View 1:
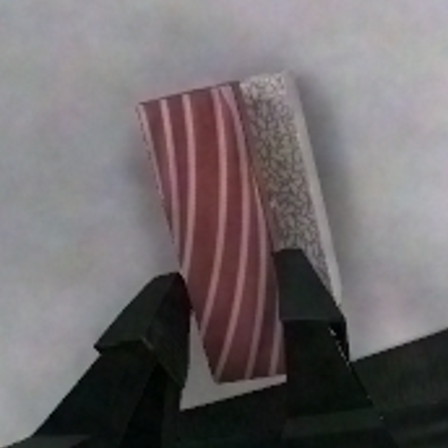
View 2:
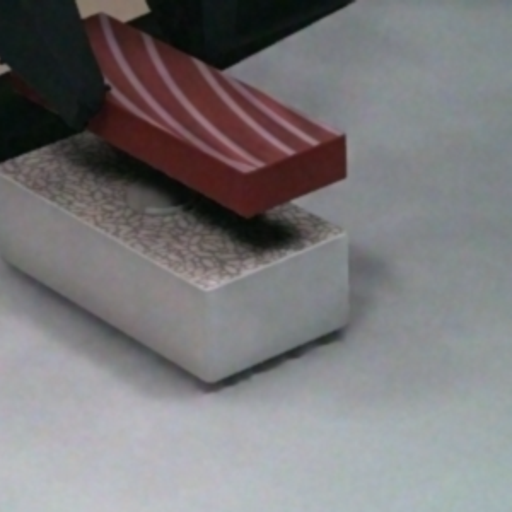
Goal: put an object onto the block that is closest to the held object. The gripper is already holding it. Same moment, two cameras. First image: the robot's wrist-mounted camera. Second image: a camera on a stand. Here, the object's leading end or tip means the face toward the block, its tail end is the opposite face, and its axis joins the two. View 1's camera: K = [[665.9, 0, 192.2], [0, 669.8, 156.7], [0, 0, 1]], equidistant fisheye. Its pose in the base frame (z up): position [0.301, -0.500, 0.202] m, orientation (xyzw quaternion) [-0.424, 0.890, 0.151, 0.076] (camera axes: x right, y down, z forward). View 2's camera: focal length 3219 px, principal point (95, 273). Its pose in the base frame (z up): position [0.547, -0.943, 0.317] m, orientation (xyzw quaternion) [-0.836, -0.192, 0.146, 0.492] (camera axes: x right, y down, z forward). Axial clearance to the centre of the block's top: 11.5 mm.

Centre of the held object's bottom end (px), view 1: (230, 232)
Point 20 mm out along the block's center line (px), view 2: (158, 99)
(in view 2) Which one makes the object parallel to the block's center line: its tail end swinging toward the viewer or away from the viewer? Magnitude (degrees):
1° away
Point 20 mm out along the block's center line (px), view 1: (236, 238)
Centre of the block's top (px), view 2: (162, 191)
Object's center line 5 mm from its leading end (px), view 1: (226, 238)
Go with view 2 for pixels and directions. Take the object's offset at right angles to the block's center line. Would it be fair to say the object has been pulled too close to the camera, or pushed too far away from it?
pushed
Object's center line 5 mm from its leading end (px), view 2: (172, 109)
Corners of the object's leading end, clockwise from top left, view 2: (8, 89), (105, 52), (349, 178), (249, 221)
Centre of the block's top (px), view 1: (251, 215)
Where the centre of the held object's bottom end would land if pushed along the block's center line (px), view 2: (175, 184)
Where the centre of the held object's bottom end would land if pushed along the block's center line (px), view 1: (238, 219)
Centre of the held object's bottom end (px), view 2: (173, 132)
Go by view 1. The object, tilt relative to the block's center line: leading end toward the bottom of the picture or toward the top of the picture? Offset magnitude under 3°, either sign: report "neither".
neither
